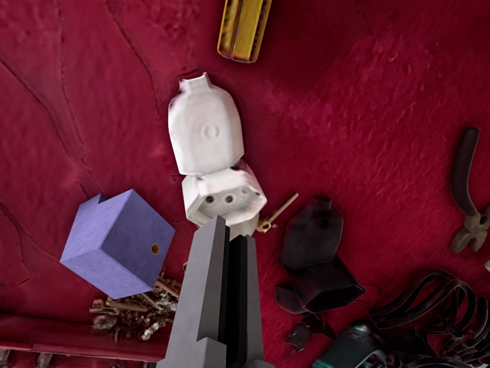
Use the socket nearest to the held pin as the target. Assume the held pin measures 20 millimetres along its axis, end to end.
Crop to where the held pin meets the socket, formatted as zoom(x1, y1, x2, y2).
zoom(90, 238, 220, 368)
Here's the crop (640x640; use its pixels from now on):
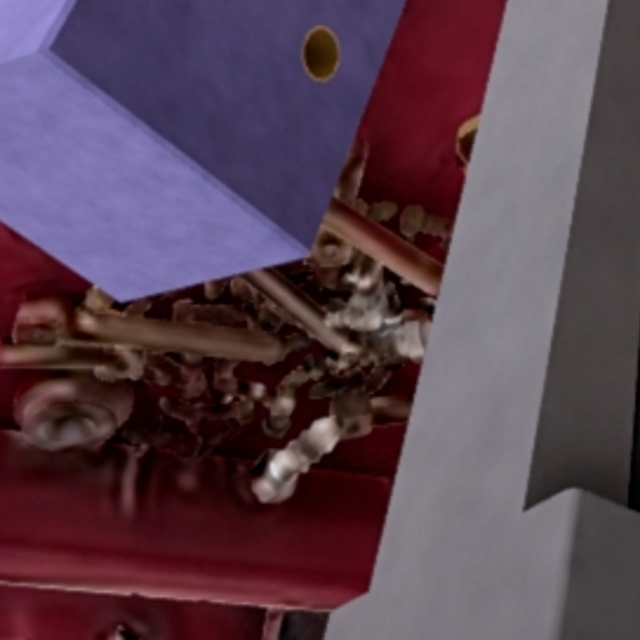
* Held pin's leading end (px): (466, 148)
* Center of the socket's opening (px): (321, 53)
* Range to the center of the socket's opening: 15.4 cm
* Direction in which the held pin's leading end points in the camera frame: [-0.75, 0.49, 0.43]
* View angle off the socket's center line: 46.1°
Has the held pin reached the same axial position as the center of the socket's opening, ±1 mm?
No
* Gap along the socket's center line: 19.1 mm
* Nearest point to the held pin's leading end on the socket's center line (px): (480, 2)
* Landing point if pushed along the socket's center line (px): (298, 193)
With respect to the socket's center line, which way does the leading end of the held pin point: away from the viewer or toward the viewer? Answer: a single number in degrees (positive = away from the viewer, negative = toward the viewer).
2.4
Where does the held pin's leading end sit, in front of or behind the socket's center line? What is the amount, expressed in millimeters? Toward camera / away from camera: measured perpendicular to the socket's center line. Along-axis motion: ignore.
In front, 6.5 mm
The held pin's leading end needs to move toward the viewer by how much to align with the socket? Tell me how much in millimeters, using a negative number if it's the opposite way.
-6.5
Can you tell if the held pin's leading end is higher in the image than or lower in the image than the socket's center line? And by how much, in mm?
Lower, 11.2 mm
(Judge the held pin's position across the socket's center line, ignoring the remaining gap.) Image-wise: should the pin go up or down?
Up
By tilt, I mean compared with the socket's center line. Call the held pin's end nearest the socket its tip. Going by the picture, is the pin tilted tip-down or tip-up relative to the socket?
tip-down
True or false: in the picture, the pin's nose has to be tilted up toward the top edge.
True
